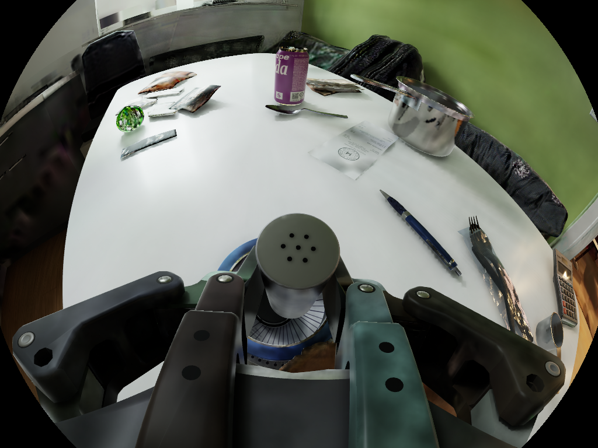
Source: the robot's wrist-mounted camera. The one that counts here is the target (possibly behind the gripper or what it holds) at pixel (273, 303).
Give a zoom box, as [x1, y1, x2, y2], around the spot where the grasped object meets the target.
[210, 200, 360, 350]
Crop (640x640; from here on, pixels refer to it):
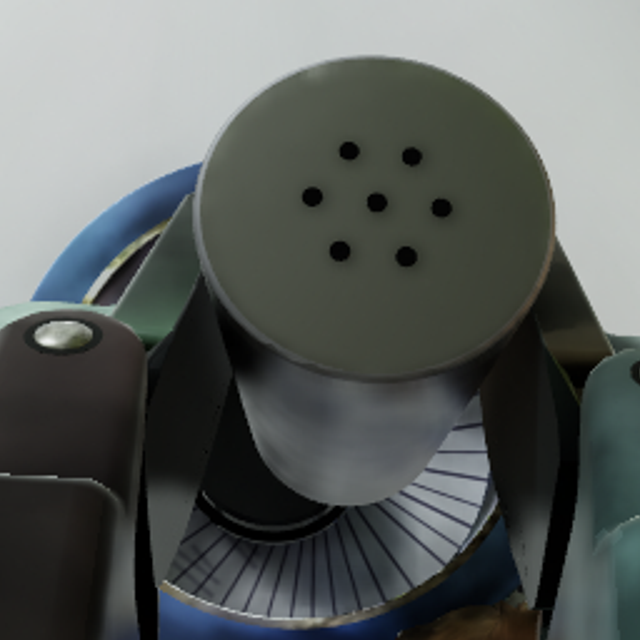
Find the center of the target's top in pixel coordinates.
(272, 442)
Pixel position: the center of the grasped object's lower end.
(346, 411)
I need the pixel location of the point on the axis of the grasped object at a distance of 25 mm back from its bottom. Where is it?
(352, 371)
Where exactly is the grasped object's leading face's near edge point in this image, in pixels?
(341, 506)
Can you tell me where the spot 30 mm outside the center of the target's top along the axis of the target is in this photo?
(269, 386)
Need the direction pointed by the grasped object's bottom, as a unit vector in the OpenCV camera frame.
[-0.07, 0.53, 0.84]
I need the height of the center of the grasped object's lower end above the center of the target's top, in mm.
13
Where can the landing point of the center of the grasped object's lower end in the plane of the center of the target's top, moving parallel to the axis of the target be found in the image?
(342, 433)
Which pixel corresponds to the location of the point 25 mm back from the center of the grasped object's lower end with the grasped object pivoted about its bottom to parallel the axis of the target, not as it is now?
(357, 356)
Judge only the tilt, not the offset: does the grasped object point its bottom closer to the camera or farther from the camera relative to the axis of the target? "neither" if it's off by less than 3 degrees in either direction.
farther
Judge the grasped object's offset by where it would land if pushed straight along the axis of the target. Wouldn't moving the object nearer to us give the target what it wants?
Yes
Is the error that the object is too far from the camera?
Yes
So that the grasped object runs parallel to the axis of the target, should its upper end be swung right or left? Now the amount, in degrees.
1 degree right
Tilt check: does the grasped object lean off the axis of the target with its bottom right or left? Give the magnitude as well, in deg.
1 degree right
